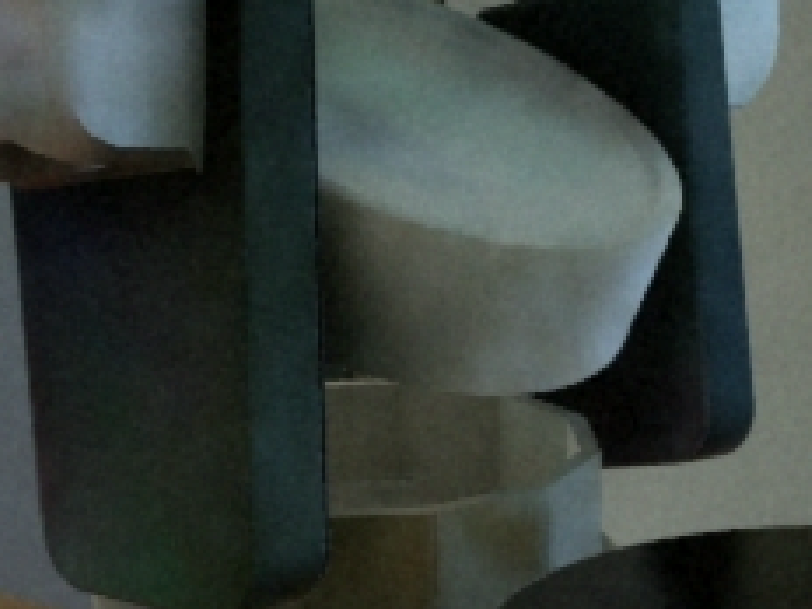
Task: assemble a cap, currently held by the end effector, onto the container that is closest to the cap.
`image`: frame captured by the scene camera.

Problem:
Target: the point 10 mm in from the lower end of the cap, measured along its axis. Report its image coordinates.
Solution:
(398, 113)

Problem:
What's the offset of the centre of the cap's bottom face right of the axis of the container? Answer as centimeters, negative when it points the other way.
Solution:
0.0

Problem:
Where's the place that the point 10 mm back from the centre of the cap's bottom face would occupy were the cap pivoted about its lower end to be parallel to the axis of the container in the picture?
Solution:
(349, 96)

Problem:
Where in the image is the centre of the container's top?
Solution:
(356, 440)

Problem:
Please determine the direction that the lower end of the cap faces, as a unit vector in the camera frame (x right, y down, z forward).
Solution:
[-0.31, 0.83, 0.46]

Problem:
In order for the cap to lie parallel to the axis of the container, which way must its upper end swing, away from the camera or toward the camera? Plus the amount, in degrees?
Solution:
Away, 15 degrees

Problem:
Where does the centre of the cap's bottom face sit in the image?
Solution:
(353, 234)

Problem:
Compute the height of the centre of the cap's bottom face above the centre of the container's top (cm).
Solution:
1.6 cm

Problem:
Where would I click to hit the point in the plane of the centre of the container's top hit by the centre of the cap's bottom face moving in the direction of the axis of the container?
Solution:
(359, 440)

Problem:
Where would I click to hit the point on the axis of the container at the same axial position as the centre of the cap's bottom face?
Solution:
(350, 234)

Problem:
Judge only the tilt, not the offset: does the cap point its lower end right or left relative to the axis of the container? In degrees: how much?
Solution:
Left, 20 degrees

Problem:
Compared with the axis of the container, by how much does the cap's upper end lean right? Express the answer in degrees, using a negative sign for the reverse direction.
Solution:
20

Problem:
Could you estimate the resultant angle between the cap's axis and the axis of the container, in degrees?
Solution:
25 degrees
